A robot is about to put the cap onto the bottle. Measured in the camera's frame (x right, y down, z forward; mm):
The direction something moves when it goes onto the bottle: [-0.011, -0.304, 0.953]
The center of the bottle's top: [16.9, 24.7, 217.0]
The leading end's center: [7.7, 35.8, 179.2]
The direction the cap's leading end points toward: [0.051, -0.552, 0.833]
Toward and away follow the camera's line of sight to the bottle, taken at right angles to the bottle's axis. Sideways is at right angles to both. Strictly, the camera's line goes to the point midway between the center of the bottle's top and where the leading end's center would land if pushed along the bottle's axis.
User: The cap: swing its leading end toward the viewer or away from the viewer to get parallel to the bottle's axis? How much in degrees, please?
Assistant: Away, 15°
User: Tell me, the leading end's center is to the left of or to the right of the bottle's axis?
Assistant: Left
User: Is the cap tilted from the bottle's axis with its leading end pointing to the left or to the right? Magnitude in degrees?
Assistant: Right, 6°
